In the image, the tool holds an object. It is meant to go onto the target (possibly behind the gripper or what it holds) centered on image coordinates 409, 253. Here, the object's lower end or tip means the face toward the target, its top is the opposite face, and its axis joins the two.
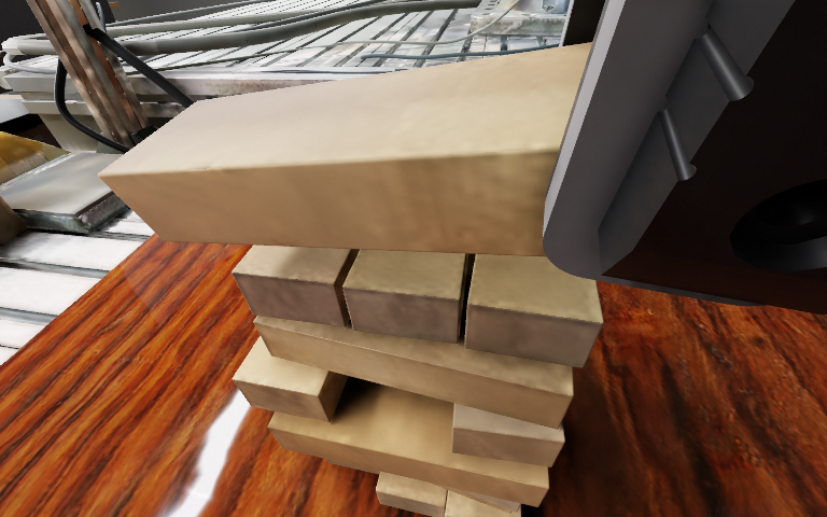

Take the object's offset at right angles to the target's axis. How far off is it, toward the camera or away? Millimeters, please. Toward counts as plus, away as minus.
+9.2 mm
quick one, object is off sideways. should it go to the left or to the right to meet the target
to the right
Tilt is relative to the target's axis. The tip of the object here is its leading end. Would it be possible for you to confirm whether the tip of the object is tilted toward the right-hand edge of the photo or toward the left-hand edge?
It is tilted toward the right-hand edge.
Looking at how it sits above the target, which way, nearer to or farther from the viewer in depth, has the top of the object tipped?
Toward the viewer
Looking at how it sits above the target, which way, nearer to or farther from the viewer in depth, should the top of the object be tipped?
Away from the viewer
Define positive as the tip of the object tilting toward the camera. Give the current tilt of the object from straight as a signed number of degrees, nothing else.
-4
